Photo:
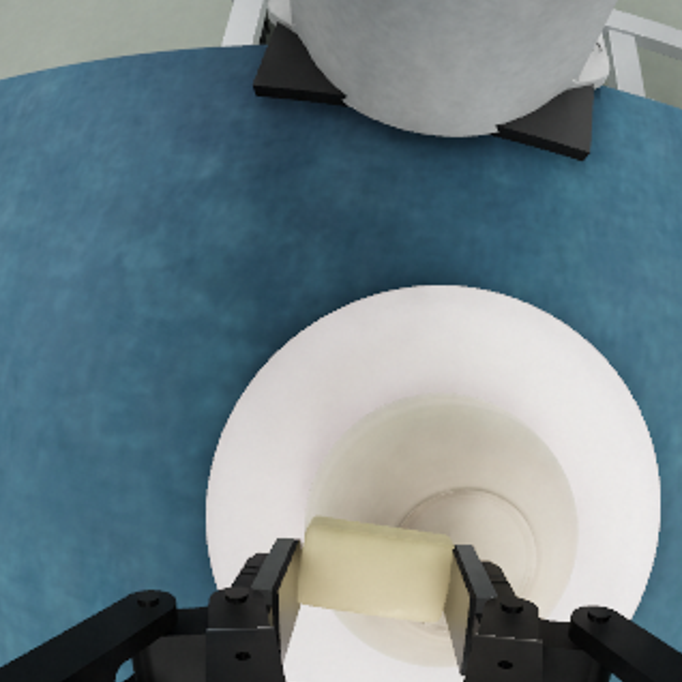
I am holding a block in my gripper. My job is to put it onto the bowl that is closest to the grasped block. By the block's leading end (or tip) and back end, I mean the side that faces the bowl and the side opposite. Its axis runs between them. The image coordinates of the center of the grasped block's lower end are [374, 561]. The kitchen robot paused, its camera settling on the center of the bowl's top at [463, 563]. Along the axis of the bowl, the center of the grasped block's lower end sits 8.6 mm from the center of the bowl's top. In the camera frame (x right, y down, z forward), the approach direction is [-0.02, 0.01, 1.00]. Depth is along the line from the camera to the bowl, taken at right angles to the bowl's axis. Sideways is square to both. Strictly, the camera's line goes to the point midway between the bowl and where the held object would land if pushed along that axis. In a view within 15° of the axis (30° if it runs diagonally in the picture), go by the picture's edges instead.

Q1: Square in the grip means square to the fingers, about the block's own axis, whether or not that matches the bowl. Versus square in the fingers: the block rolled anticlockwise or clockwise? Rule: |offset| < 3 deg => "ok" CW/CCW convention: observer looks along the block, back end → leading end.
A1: clockwise

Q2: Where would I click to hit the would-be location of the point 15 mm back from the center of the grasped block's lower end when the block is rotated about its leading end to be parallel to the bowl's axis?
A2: [375, 575]

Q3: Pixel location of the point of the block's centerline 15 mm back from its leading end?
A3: [374, 578]

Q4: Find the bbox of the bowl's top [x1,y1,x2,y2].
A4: [386, 487, 537, 634]

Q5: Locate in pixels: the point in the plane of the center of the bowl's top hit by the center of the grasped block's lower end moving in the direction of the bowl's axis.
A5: [374, 554]

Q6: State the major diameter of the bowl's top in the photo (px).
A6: 152 px

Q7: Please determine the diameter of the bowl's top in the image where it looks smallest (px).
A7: 141 px

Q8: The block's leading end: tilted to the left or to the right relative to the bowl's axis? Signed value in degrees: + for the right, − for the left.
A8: 2

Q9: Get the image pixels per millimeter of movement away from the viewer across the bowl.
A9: 2.9

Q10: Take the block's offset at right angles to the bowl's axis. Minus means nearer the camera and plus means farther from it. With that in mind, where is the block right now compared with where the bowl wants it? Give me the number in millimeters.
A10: -14 mm

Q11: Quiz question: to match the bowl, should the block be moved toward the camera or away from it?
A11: Away from it

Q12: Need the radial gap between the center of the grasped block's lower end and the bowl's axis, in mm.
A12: 29 mm
